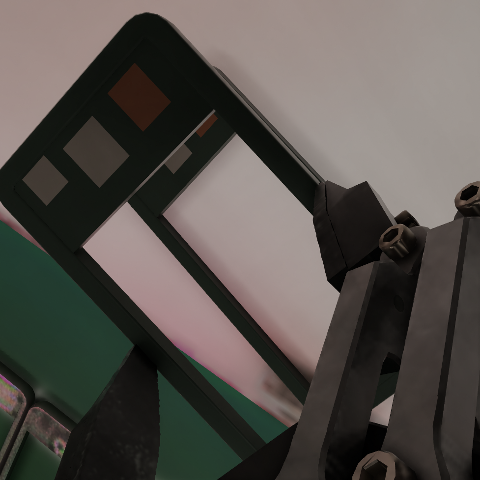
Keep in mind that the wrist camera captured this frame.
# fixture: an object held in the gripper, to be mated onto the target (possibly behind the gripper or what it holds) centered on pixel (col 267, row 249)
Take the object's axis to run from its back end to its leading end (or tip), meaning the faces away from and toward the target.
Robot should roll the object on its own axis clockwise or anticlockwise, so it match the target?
anticlockwise
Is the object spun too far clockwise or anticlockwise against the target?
clockwise
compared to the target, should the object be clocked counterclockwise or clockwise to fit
counterclockwise
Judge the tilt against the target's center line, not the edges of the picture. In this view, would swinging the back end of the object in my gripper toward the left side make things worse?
No
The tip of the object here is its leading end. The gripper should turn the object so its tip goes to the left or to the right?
So the tip goes to the right.
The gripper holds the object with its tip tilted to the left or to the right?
The tip is tilted to the left.
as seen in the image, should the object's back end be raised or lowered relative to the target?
it should be raised.
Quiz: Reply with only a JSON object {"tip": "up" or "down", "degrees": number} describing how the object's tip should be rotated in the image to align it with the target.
{"tip": "down", "degrees": 3}
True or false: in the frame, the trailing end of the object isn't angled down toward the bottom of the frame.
False
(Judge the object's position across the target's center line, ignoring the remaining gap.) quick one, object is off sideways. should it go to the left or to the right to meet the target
to the left
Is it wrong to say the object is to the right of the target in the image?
No
